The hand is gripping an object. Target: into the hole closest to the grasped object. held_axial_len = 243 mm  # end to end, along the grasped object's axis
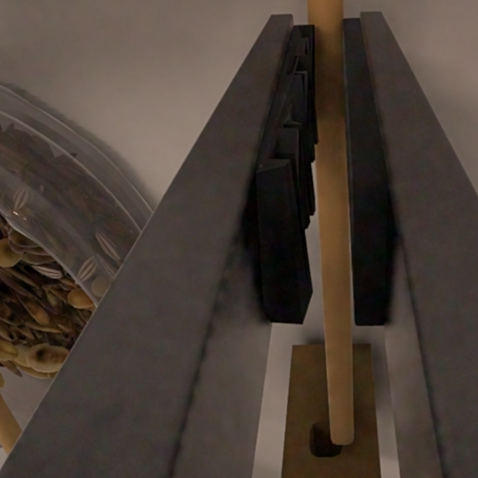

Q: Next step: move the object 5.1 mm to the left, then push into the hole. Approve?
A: Yes. It's already straight, so go ahead.
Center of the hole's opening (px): (325, 438)
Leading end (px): (342, 434)
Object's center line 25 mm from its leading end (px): (340, 384)
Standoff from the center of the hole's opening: 2.2 mm
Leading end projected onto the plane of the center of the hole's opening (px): (342, 438)
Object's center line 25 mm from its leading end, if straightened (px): (340, 383)
